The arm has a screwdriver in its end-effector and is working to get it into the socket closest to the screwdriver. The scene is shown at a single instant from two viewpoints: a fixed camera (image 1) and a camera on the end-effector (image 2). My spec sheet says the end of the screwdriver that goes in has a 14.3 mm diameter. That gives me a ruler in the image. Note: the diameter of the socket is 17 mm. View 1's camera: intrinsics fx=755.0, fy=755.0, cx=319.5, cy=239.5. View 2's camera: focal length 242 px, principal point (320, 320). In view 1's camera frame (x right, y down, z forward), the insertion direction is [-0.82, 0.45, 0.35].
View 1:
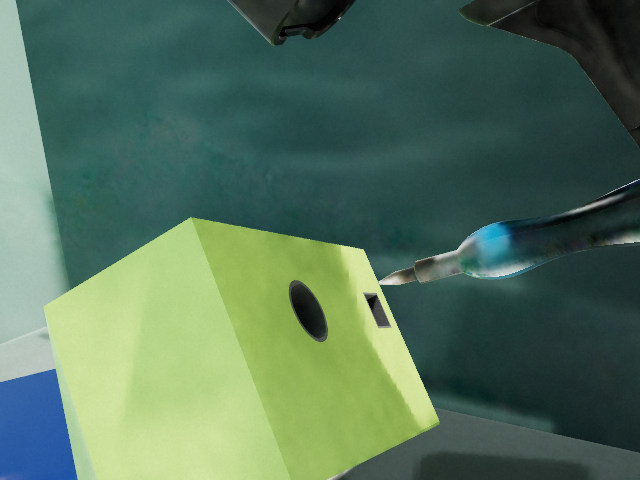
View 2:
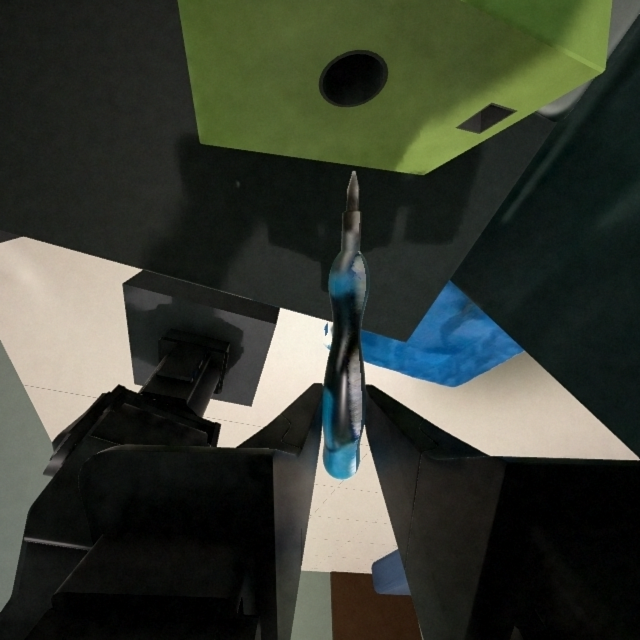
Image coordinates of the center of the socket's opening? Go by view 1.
(308, 310)
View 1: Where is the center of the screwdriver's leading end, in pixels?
(379, 282)
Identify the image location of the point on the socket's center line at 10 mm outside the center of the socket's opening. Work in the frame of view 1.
(338, 295)
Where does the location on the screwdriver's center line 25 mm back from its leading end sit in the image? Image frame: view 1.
(467, 259)
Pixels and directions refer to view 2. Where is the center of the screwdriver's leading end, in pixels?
(354, 171)
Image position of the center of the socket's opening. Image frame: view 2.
(352, 82)
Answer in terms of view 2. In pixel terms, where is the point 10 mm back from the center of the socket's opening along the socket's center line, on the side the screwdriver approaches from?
(354, 122)
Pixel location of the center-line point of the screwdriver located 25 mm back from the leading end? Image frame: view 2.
(349, 256)
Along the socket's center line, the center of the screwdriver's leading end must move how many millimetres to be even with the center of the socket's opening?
22.3 mm
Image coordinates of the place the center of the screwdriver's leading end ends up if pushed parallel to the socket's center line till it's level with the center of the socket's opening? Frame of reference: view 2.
(351, 88)
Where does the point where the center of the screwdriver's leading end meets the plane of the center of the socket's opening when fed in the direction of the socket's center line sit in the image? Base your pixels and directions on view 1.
(312, 317)
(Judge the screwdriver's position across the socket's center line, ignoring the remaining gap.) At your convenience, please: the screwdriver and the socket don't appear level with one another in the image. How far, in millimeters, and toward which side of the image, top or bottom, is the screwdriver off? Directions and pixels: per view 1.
Toward the bottom, 2.0 mm
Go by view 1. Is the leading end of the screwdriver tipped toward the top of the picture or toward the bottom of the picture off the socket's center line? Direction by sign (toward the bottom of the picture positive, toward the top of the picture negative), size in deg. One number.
-12
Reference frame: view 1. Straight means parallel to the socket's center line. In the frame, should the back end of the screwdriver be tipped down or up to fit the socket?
up
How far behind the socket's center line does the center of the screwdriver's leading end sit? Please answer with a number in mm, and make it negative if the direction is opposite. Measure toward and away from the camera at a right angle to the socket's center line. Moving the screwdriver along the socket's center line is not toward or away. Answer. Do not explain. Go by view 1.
0.3
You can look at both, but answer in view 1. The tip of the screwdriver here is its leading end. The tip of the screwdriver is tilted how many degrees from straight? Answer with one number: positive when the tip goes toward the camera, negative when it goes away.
-2°
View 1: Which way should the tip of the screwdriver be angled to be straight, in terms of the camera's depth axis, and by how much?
Toward the camera, 2°
